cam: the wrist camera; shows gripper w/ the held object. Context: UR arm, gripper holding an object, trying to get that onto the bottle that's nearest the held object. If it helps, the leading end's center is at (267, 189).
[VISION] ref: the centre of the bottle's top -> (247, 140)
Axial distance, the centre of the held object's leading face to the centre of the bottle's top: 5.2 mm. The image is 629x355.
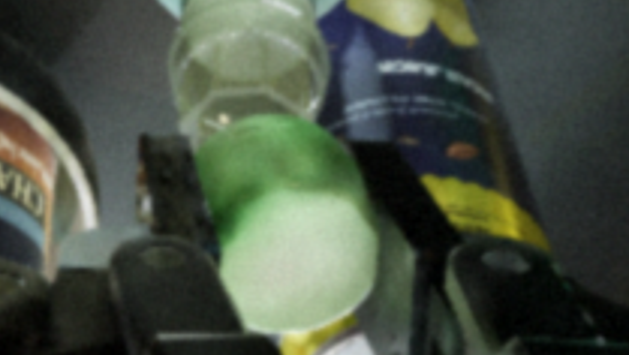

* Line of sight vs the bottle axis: 38°
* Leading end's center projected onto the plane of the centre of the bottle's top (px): (266, 166)
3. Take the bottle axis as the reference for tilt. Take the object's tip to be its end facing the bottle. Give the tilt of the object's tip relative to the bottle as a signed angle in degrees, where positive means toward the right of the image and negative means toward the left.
-9°
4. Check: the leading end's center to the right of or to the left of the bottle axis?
Right
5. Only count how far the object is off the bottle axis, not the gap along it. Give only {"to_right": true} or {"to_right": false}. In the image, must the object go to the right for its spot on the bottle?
{"to_right": false}
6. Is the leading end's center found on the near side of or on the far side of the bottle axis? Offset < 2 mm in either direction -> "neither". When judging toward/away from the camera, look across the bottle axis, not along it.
Far side
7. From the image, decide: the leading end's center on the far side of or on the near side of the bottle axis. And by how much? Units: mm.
4.8 mm to the far side
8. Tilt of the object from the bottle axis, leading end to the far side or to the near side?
Far side
